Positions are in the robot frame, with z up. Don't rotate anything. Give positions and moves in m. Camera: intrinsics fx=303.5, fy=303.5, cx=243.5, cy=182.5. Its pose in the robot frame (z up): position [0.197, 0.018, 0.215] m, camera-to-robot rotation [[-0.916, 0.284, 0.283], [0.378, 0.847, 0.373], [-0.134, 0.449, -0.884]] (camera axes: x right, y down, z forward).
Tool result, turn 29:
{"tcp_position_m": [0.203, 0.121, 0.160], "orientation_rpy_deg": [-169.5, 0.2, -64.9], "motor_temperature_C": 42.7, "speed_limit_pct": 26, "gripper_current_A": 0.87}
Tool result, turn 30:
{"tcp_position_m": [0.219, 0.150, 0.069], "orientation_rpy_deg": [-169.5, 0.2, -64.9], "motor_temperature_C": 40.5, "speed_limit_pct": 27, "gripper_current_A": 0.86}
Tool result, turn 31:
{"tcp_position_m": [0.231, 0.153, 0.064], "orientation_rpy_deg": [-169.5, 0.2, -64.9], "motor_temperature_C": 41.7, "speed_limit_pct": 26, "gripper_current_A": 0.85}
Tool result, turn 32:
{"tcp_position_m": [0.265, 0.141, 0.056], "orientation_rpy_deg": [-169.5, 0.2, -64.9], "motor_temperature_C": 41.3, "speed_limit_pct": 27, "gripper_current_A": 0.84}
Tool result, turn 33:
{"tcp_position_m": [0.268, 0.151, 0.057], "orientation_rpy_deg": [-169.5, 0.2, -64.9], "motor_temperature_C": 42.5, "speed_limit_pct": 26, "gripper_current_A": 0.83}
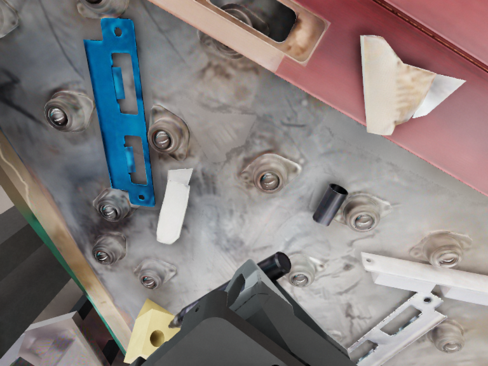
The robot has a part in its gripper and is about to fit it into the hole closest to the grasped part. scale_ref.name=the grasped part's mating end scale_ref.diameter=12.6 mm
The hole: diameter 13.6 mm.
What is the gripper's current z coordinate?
0.057

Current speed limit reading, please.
26%

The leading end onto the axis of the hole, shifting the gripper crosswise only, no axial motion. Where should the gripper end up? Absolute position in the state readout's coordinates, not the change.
[0.269, 0.151, 0.064]
